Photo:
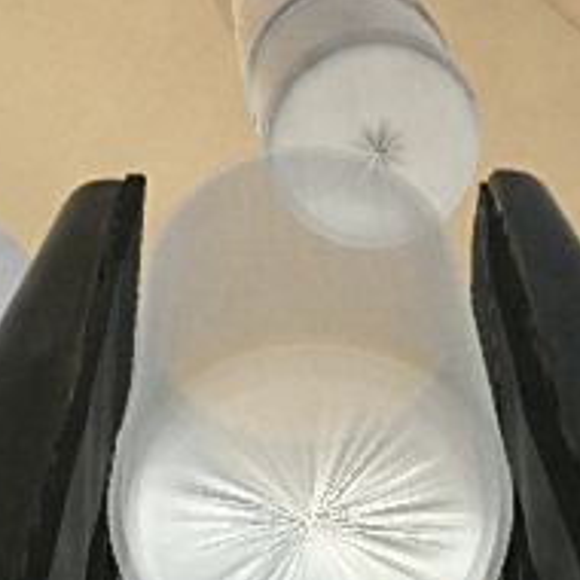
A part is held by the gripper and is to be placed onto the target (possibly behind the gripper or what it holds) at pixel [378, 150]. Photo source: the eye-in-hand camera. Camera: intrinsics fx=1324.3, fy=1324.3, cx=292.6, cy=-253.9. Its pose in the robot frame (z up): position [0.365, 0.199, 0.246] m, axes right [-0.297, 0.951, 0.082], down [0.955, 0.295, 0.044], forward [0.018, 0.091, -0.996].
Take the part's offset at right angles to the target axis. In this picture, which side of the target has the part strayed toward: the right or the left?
It has strayed toward the left.
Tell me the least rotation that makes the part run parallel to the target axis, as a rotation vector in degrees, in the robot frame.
[-2, -6, 0]
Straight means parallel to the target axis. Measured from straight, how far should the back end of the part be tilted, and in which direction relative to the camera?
4°, toward the camera
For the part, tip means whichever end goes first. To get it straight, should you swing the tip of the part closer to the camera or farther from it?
farther
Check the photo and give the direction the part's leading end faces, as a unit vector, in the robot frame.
[-0.11, 0.04, -0.99]
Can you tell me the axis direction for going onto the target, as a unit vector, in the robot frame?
[0.00, 0.00, -1.00]
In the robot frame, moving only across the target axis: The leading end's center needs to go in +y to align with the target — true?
Yes
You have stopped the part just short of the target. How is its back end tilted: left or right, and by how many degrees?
Left, 5°
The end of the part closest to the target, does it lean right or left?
It leans right.
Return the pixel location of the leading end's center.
(303, 298)
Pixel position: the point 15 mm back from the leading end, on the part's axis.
(307, 417)
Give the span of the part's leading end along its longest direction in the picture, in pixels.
323
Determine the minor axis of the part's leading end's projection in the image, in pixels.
300
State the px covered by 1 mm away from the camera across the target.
9.5
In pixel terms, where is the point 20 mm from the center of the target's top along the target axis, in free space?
(411, 229)
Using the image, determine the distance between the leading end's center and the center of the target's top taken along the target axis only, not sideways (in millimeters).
29.8
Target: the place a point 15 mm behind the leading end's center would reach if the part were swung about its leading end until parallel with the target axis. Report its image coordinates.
(322, 397)
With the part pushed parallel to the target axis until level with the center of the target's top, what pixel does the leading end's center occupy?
(277, 164)
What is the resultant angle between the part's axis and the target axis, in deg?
7
